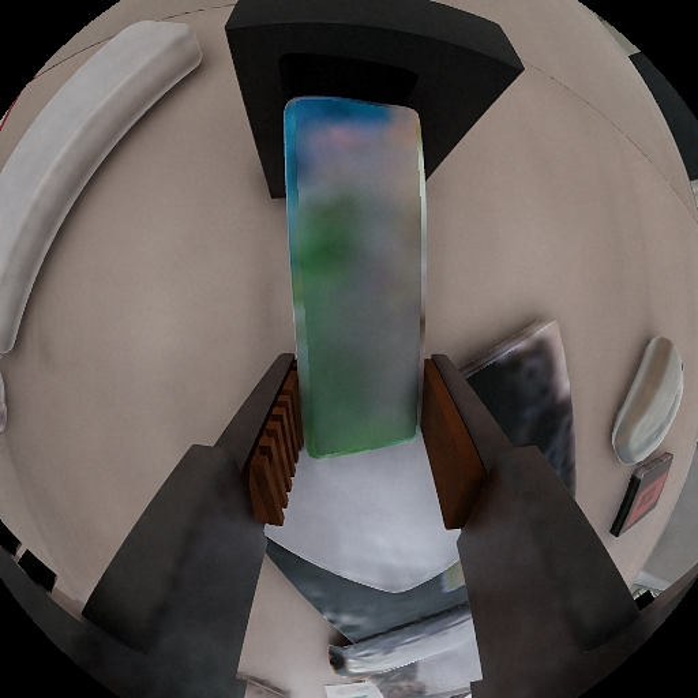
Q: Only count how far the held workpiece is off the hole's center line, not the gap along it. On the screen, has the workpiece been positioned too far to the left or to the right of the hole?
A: It has been positioned too far to the right.
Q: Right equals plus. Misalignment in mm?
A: 0.6 mm
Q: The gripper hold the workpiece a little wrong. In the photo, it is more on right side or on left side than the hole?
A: Right side
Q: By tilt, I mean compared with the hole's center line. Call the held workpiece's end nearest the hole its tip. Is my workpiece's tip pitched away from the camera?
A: No.
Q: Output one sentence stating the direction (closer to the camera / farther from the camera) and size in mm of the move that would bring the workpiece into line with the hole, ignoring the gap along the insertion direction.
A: Move it 5.0 mm closer to the camera.
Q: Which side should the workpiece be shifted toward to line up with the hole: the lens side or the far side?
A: the lens side
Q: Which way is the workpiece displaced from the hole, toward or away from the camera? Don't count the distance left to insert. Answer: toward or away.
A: away
